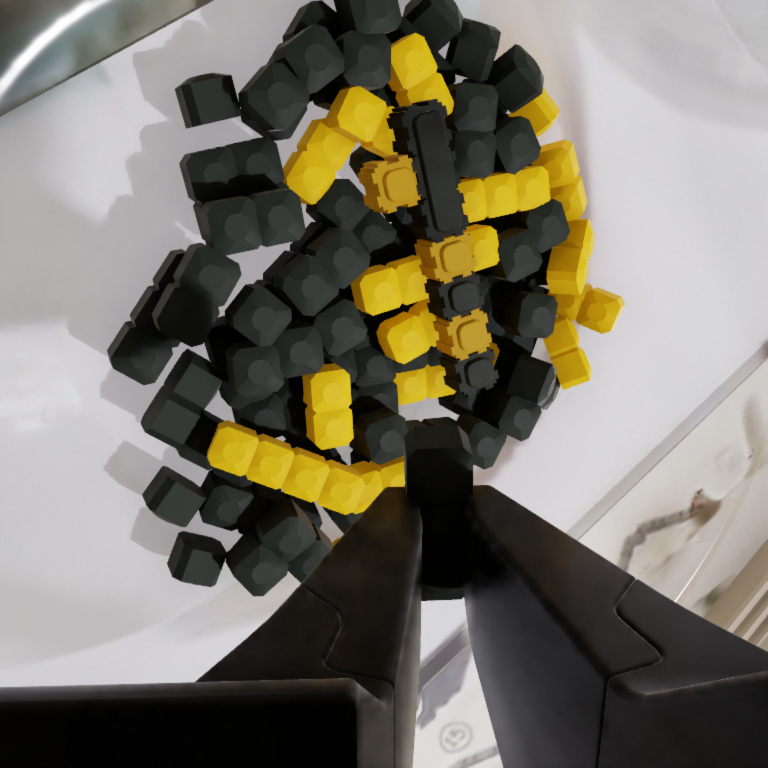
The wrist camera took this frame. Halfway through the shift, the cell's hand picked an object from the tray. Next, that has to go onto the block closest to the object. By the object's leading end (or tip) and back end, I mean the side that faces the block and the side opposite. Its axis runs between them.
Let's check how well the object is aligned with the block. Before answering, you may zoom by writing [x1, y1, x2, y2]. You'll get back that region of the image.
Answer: [220, 320, 520, 620]
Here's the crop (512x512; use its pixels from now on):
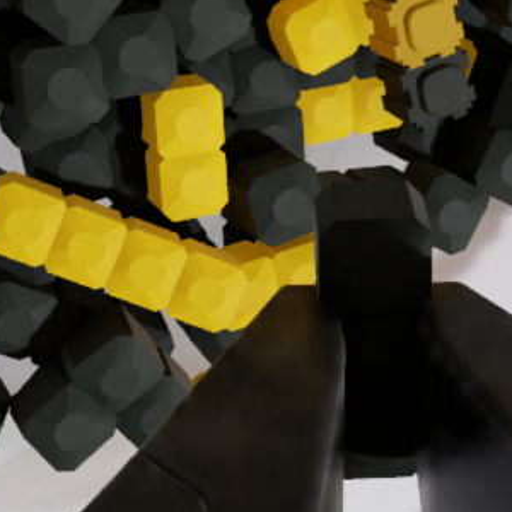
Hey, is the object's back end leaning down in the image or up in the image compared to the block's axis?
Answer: down
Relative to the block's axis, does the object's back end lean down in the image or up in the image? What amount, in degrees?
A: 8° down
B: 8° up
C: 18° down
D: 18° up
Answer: A
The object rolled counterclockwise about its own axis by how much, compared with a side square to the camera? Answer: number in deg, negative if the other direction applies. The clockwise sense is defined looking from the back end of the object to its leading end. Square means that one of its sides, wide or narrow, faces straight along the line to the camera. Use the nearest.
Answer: -8
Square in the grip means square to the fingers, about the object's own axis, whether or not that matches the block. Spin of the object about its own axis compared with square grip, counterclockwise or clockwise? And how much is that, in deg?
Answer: 1° counterclockwise
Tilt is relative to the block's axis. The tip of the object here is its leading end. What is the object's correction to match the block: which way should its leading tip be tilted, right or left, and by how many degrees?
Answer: Left, 21 degrees
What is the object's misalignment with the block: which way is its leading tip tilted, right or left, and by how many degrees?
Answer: Right, 21 degrees
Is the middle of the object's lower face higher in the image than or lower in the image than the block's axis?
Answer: lower
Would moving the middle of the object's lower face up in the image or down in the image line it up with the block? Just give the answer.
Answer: up
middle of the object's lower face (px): [368, 310]
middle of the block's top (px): [194, 155]
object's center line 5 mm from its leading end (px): [373, 343]
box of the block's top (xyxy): [156, 86, 231, 222]
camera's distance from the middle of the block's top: 14.8 cm
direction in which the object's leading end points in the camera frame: [-0.03, -0.38, 0.92]
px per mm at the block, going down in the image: 9.1
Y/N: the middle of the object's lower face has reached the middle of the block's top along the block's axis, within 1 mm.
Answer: no
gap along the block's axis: 39.6 mm
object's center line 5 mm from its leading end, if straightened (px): [397, 333]
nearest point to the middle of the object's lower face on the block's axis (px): [363, 285]
